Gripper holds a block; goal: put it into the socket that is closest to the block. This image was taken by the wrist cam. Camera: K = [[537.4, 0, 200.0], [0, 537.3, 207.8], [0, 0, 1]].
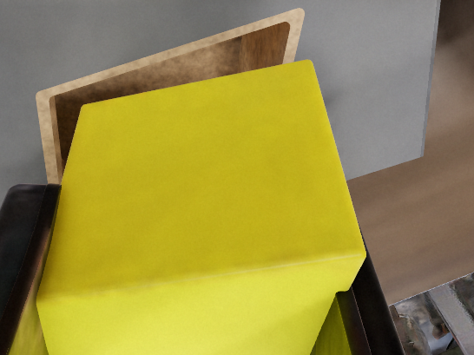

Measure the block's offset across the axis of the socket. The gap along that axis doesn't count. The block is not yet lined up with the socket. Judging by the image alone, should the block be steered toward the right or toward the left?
Toward the left
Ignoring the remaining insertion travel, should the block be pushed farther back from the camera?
Yes.
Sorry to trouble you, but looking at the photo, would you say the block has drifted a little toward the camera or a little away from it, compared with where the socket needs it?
toward
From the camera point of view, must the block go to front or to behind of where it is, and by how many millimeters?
To behind, 2 mm
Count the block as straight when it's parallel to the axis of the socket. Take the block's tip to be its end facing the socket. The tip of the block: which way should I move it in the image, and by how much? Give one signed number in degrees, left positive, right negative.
12°
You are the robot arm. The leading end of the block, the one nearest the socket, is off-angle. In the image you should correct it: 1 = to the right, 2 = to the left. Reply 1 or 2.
2
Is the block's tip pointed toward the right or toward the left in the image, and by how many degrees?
Toward the right, 12°
